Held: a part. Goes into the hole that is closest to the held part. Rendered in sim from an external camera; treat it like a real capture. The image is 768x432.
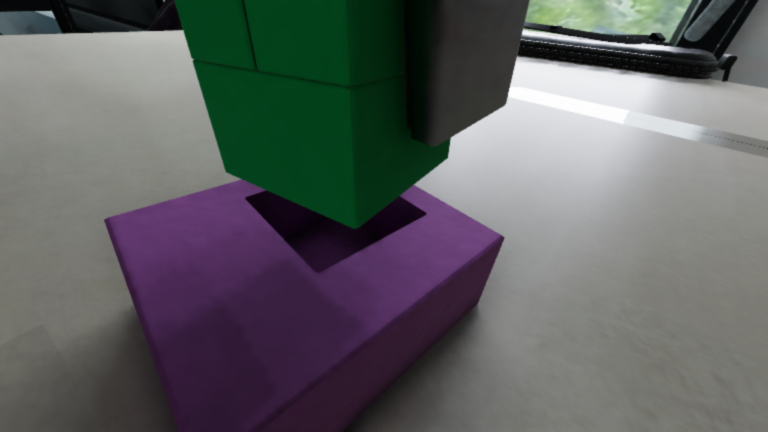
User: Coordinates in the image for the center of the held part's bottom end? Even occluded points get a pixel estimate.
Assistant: [343, 164]
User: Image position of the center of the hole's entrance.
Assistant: [336, 205]
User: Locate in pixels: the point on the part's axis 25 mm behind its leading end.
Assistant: [334, 16]
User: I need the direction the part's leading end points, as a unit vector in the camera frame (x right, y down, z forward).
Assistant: [-0.02, 0.83, 0.56]
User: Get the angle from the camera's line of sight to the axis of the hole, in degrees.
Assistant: 55°
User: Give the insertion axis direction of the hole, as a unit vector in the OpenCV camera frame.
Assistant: [-0.08, 0.80, 0.59]
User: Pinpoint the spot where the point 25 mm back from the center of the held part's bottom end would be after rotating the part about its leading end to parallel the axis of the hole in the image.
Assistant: [344, 17]
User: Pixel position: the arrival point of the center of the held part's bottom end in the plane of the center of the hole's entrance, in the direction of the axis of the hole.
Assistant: [343, 229]
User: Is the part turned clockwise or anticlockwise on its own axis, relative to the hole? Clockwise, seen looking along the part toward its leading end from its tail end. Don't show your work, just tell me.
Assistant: Anticlockwise
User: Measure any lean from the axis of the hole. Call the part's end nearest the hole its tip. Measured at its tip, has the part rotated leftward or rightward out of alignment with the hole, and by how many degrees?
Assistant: Rightward, 3°
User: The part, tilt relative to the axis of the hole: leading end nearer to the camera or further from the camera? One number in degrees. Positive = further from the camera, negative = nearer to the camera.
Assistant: -2
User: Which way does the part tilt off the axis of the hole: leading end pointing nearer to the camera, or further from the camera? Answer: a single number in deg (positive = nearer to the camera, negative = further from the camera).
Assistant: 2
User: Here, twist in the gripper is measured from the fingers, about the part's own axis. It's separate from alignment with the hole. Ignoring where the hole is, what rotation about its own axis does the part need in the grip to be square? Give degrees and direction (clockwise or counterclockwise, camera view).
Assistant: 14° clockwise
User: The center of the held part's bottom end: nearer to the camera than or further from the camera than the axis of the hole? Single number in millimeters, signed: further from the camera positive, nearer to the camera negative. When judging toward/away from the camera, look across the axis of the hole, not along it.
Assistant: -9.7
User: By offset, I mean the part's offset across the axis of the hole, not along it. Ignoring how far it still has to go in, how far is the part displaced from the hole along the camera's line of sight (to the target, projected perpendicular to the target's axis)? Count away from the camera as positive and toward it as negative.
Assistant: -9.7 mm
